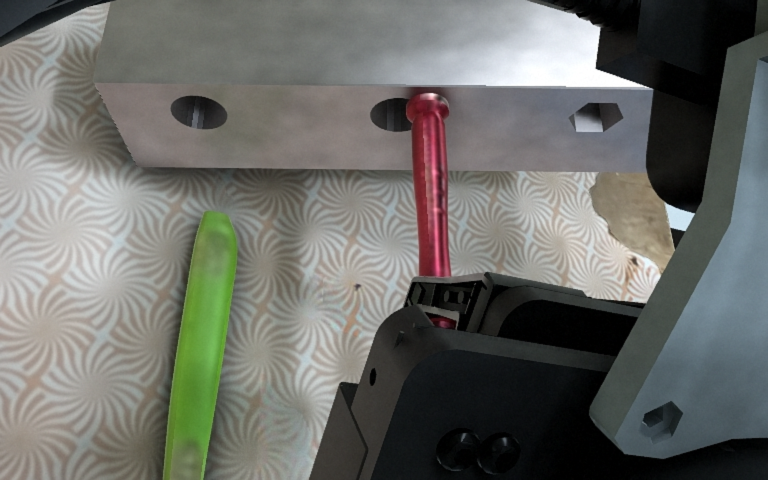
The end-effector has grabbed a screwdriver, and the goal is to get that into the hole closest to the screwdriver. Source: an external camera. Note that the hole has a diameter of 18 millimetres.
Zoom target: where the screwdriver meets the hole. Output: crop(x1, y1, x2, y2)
crop(310, 20, 520, 230)
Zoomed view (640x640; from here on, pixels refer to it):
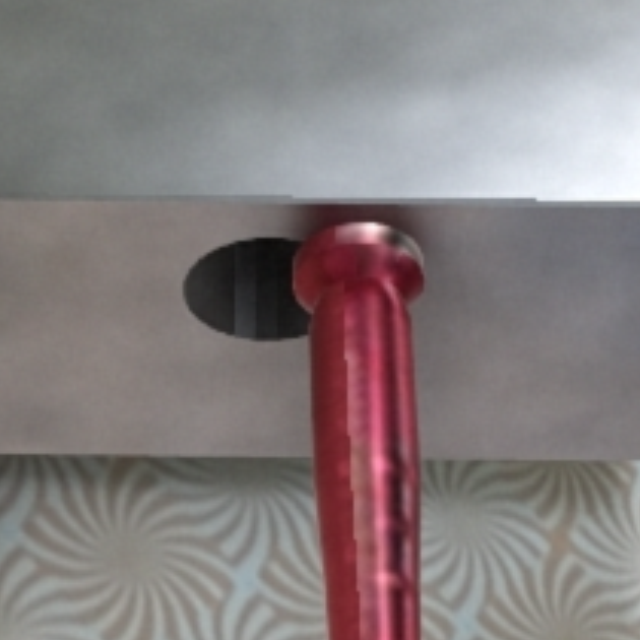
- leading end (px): (357, 257)
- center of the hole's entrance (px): (268, 291)
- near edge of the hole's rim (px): (265, 237)
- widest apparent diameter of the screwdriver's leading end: 131 px
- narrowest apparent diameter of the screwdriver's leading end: 83 px
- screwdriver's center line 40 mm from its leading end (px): (372, 591)
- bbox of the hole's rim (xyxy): [183, 237, 353, 340]
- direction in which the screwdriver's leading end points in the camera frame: [-0.01, -0.88, 0.48]
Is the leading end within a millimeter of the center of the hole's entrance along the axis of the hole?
yes
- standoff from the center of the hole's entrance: 0.0008 m
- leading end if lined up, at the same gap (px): (268, 297)
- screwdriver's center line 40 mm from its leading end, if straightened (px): (366, 596)
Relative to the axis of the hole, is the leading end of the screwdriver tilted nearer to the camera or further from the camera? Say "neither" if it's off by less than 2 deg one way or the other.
neither
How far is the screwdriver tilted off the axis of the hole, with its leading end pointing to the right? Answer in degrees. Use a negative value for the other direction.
-1
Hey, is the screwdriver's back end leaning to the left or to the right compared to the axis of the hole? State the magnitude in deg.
right, 1 deg
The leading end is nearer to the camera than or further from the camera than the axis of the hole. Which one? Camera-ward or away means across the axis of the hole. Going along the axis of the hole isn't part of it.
nearer
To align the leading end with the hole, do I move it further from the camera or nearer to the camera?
further
